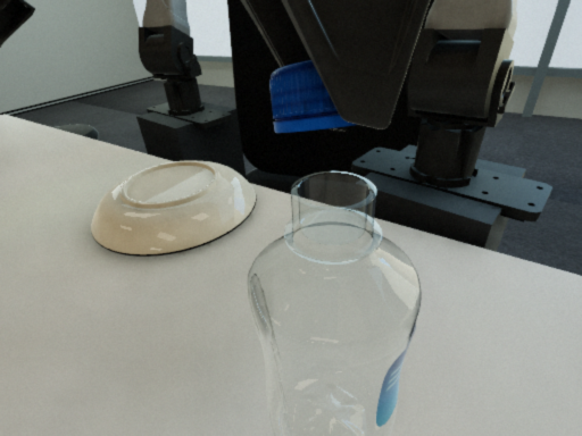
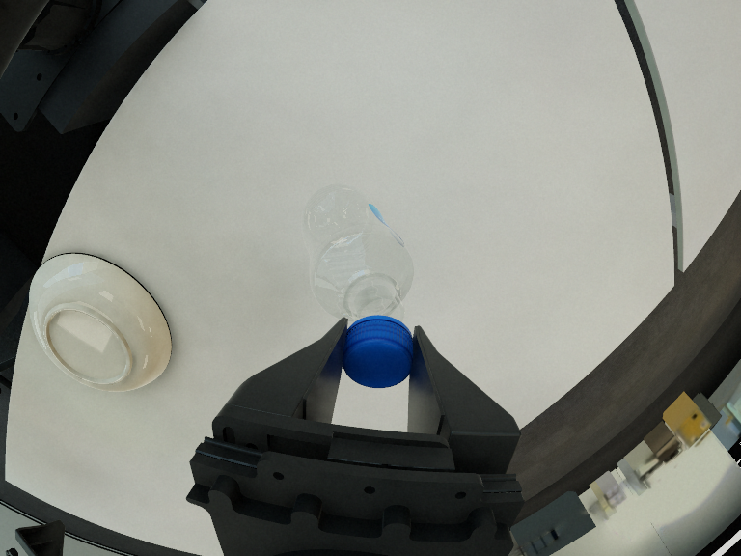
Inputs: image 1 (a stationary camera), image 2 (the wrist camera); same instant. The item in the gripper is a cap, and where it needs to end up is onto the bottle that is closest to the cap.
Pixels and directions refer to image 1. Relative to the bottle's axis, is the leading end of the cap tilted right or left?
Right
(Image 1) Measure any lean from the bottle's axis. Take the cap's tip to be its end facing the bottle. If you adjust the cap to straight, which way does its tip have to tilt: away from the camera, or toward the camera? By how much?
Away from the camera, 16 degrees
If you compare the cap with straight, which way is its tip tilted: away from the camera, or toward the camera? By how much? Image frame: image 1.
Toward the camera, 16 degrees
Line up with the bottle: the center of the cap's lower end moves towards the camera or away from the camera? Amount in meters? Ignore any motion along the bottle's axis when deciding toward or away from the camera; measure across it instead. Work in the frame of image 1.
Towards, 0.0053 m
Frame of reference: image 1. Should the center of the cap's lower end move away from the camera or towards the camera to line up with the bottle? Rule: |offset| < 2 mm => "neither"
Towards
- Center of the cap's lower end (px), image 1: (328, 126)
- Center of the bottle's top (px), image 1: (333, 188)
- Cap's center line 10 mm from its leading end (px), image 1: (325, 90)
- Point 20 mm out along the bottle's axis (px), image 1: (334, 125)
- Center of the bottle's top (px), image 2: (380, 317)
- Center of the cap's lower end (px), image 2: (378, 341)
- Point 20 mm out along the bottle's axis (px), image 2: (391, 343)
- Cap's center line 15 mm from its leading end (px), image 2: (377, 364)
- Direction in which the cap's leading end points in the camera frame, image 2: [0.06, -0.52, 0.85]
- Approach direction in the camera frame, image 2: [-0.24, -0.52, 0.82]
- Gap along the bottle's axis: 0.0180 m
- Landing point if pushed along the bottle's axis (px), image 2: (369, 318)
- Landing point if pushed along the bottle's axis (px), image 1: (327, 180)
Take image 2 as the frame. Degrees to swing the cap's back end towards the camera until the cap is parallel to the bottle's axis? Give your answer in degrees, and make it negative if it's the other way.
-6
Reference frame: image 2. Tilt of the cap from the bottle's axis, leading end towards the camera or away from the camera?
Away
